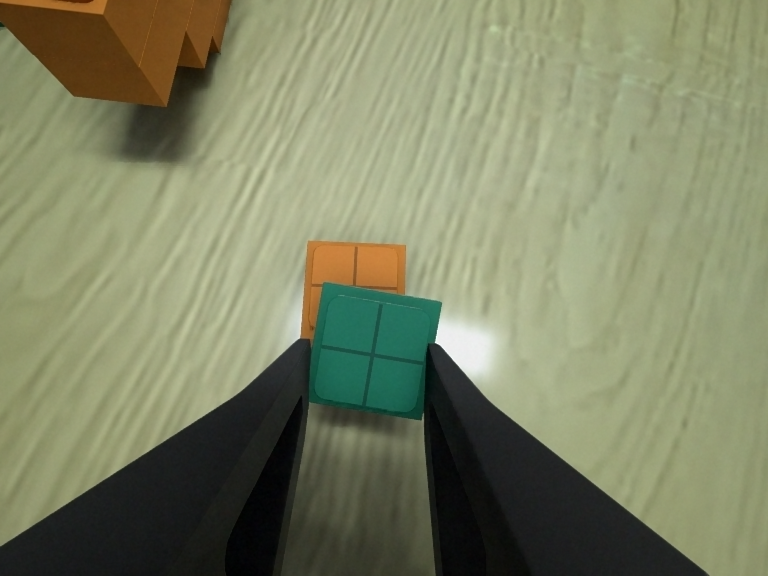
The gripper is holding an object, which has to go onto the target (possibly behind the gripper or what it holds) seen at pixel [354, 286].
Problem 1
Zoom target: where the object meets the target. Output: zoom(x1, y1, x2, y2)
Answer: zoom(230, 170, 550, 490)
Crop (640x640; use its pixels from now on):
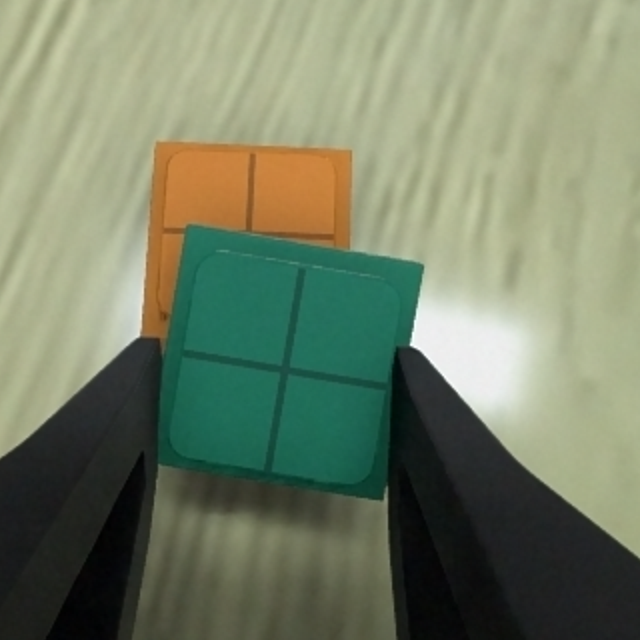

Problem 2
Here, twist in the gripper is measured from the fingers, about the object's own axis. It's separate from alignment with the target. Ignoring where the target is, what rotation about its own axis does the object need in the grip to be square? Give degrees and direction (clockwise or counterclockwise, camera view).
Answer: 7° counterclockwise

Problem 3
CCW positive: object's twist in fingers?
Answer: -7°

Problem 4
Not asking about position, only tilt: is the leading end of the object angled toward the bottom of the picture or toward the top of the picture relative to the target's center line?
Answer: up

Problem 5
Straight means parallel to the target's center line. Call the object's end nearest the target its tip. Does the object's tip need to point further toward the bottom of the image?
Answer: Yes

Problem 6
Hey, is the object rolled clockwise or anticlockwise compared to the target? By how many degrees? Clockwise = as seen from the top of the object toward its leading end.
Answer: clockwise, 7°

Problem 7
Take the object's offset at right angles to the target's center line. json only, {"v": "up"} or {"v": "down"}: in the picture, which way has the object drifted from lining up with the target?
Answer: {"v": "down"}
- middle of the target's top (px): [248, 233]
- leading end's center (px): [285, 353]
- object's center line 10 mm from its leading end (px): [285, 364]
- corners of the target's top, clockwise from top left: [165, 145], [339, 153], [335, 325], [153, 318]
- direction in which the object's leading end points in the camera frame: [-0.02, -0.02, 1.00]
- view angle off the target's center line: 14°

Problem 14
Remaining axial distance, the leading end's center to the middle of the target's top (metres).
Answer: Hard to tell when looking along the axis: about 0.000 to 0.011 m. A look from the side would settle it.
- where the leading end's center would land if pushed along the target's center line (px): [284, 357]
